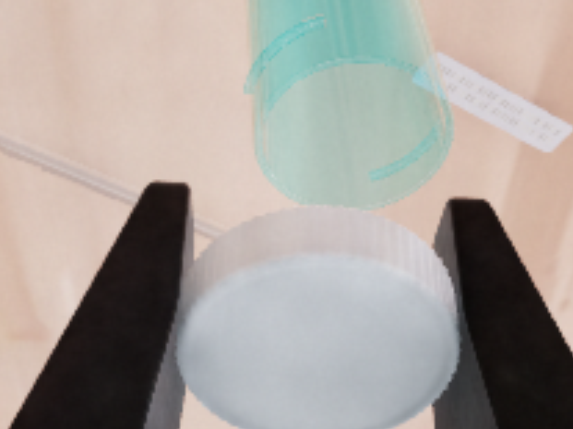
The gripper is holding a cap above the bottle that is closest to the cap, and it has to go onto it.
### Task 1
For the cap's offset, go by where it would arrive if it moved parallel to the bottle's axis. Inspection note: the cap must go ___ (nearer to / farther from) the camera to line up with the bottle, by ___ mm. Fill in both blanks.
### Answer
Farther from, 1.0 mm
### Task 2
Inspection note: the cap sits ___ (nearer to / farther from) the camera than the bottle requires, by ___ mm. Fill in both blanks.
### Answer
Nearer to, 1.0 mm
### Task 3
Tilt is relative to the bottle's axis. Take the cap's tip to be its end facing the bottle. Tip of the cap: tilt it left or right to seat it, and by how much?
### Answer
Left by 3°
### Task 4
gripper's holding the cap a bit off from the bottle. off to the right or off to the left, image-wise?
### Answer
to the left
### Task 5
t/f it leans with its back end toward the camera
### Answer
true
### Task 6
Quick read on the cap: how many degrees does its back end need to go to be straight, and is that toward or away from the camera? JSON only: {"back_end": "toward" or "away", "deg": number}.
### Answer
{"back_end": "away", "deg": 5}
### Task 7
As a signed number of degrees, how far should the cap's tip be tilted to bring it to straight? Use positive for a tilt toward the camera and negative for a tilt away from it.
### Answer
+5°
